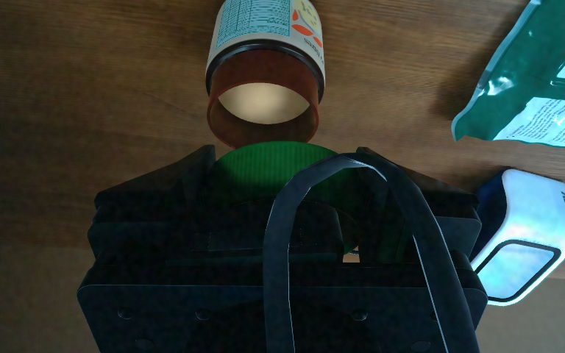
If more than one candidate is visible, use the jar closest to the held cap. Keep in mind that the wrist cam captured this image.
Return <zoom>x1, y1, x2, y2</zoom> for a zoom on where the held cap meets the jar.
<zoom>180, 0, 460, 280</zoom>
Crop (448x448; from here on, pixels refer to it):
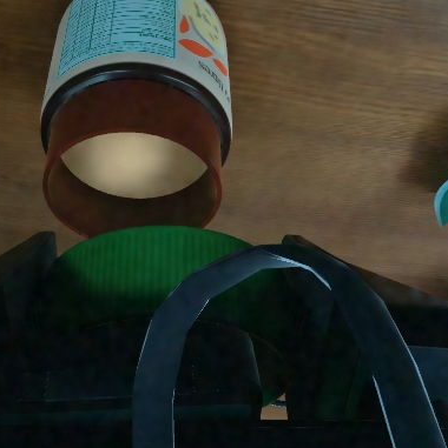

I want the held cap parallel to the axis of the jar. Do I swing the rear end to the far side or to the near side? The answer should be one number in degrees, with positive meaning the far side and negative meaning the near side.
-1

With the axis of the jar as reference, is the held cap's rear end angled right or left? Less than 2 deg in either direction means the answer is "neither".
neither

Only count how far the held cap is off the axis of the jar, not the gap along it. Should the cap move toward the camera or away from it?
away

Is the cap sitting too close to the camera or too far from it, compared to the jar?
Too close

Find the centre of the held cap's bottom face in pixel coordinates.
[165, 300]

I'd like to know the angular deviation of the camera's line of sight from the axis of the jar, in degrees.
49 deg

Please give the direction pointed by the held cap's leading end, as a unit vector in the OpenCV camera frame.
[0.02, -0.84, 0.55]

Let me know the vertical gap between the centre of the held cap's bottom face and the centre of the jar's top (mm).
47.6 mm

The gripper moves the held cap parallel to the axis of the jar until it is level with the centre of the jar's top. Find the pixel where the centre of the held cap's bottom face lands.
[169, 174]

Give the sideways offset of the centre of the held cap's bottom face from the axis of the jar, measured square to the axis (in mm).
15.8 mm
